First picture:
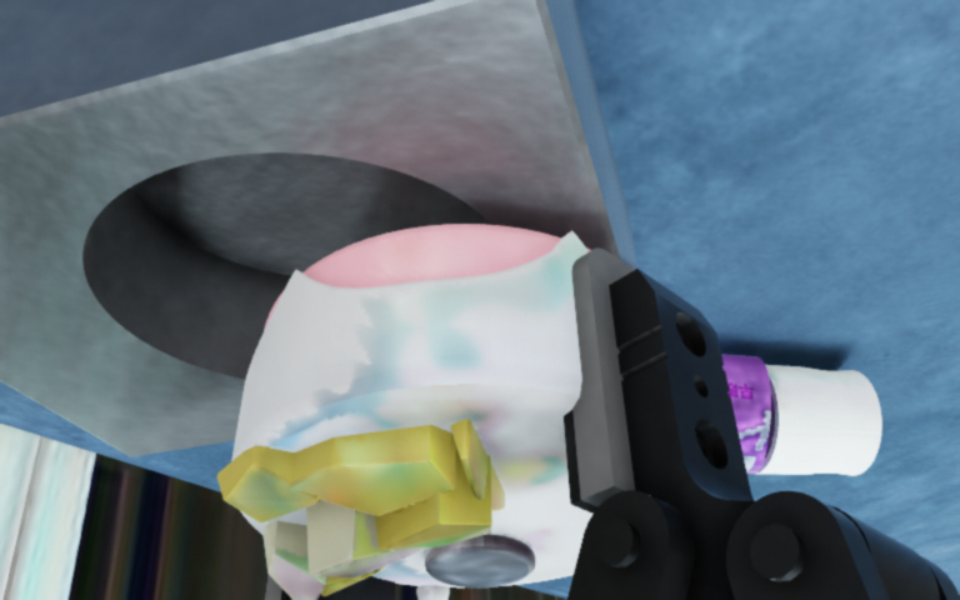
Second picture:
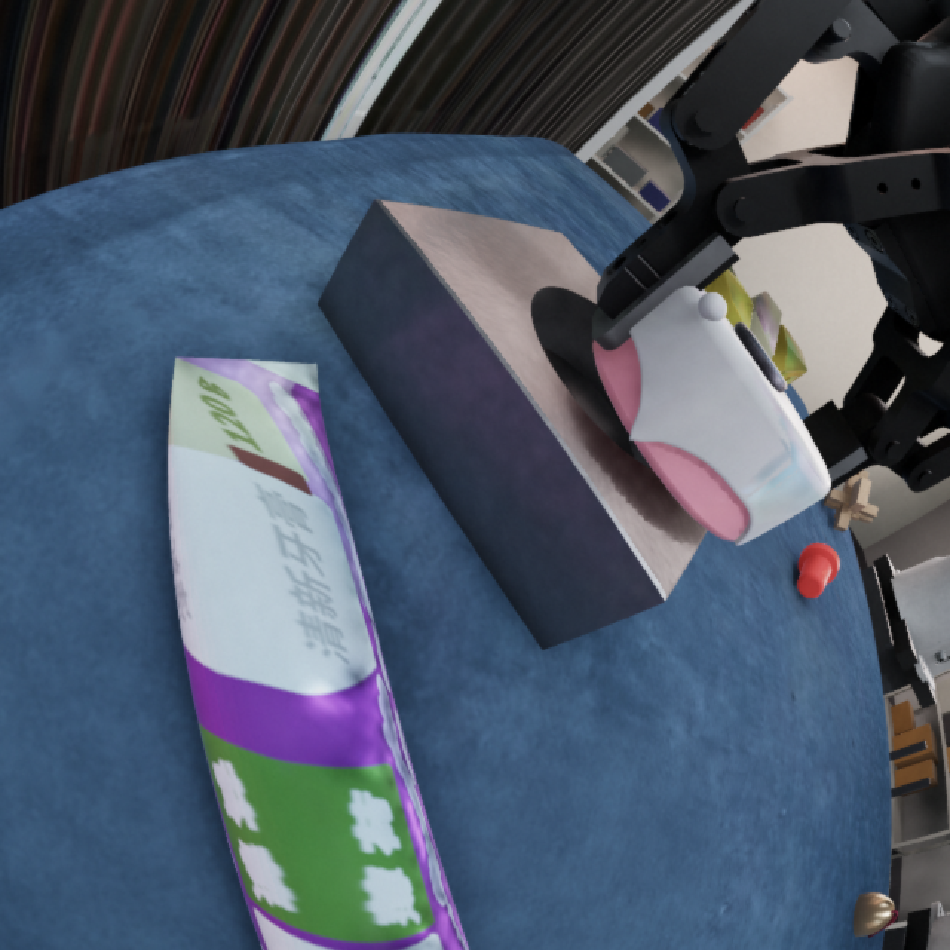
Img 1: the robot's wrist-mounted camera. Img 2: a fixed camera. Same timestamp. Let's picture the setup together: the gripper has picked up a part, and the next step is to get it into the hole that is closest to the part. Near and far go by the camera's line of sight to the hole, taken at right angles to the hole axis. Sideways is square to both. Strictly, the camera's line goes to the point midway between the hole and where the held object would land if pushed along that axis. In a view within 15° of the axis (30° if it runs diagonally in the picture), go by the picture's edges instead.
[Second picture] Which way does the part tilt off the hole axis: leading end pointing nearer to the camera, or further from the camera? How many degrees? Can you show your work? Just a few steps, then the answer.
If it were straight, the part would be seen about 70° from end-on
It's seen about 75° from end-on
Its back end leans 75 - 70 = 5° further from the camera, so its leading end points nearer to the camera
Answer: 5° nearer
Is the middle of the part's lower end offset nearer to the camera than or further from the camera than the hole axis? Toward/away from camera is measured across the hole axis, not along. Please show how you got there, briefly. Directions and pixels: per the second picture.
The second picture: leading end at [673, 431], hole at [621, 373]
The first picture: leading end at [465, 349], hole at [309, 293]
Let g be the gap along the axis, d the offset away from the second picture's camera, and s the offset downward in the second picture
s ≈ 22.1 mm
In the second picture it looks 1.2 mm out along the axis: 0.93 g + 0.36 d - 0.03 s = 1.2
In the first picture it looks 7.6 mm out along the axis: 0.85 g - 0.45 d - 0.28 s = 7.6
Solving: g = 8.0 mm, d = -15.5 mm
Answer: nearer
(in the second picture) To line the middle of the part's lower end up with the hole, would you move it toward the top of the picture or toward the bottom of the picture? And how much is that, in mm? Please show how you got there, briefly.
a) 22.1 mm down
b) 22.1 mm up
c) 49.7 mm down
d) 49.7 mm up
Leading end at [673, 431], hole at [621, 373]
Gap along the axis ≈ 7.9 mm
Pushed straight in, it lands at [651, 446]
Its miss has a component of 76.1 px toward the bottom of the picture
Scale that way ≈ 3.44 px/mm
Offset = 76.1 / 3.44 = 22.1 mm
Answer: b
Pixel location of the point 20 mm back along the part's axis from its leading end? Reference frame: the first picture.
[465, 454]
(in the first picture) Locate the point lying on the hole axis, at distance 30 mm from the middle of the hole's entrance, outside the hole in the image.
[296, 460]
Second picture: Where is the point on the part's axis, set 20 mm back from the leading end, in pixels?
[732, 389]
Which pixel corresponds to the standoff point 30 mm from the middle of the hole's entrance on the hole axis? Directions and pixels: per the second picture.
[694, 312]
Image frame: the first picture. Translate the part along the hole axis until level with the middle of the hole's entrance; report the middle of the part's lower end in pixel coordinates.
[463, 309]
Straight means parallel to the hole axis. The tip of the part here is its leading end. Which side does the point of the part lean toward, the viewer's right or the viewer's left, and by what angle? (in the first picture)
The viewer's right, 2°
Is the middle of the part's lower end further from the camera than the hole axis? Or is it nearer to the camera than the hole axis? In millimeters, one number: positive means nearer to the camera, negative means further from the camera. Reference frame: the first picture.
-4.4
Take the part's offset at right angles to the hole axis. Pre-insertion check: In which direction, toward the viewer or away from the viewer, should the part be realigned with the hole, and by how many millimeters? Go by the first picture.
Toward the viewer, 4.4 mm
